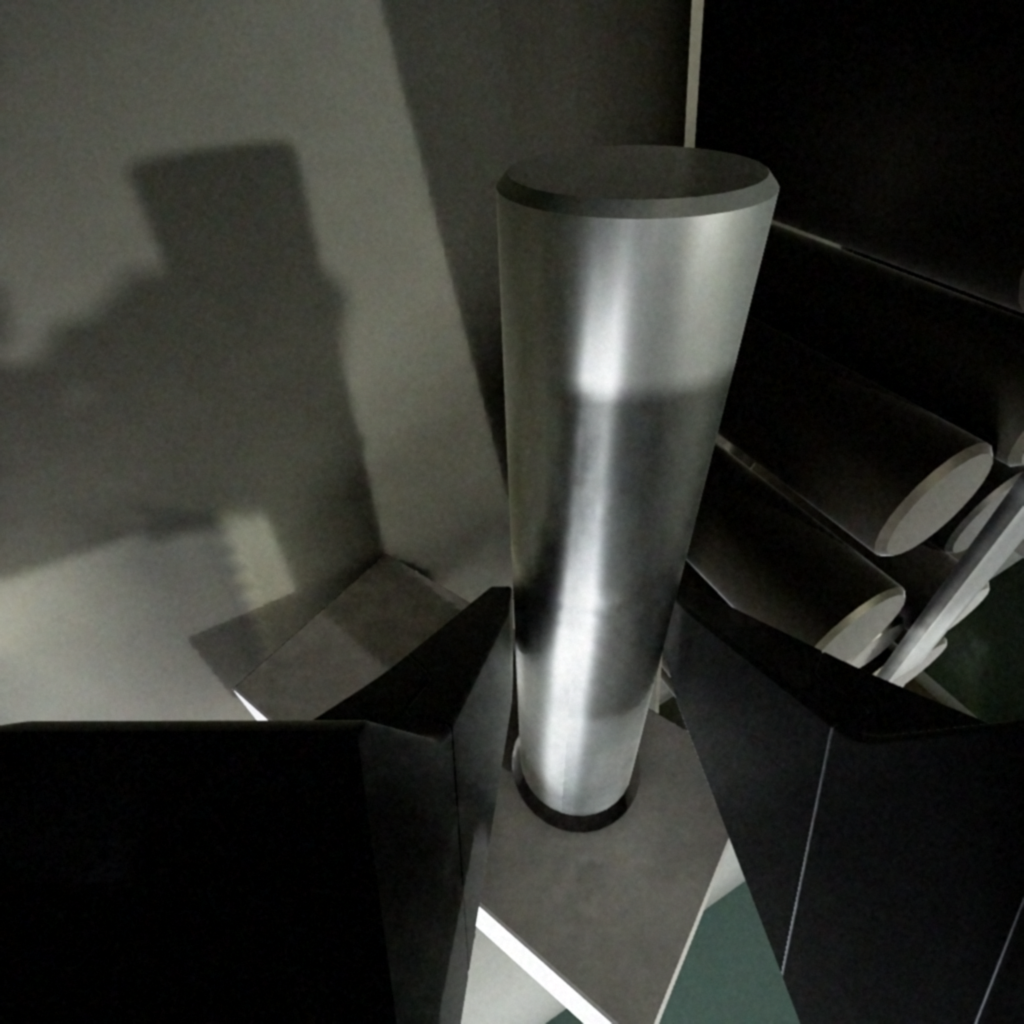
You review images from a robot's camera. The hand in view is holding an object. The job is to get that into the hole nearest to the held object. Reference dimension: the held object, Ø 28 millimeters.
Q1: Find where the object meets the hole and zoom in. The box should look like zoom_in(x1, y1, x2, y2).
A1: zoom_in(310, 570, 760, 1020)
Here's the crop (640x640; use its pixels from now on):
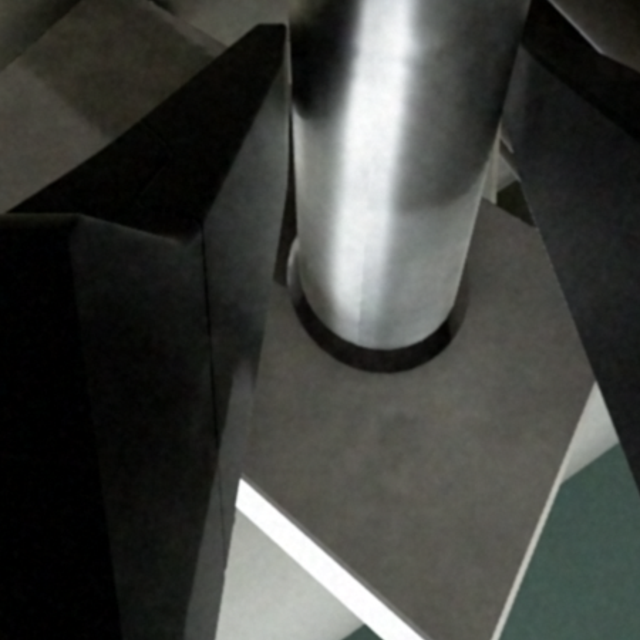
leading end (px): (377, 268)
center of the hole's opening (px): (377, 273)
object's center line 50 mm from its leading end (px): (394, 101)
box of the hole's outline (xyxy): [287, 188, 469, 373]
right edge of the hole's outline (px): (470, 289)
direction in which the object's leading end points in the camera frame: [0.03, 0.75, 0.66]
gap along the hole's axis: 0.0015 m
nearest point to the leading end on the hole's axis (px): (378, 269)
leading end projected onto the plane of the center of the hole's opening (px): (377, 271)
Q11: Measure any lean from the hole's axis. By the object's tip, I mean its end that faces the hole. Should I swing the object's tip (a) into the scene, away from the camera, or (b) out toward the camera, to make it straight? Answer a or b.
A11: a
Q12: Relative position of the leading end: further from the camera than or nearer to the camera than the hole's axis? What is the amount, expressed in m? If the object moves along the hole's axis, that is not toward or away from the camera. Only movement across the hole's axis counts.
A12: further, 0.0003 m
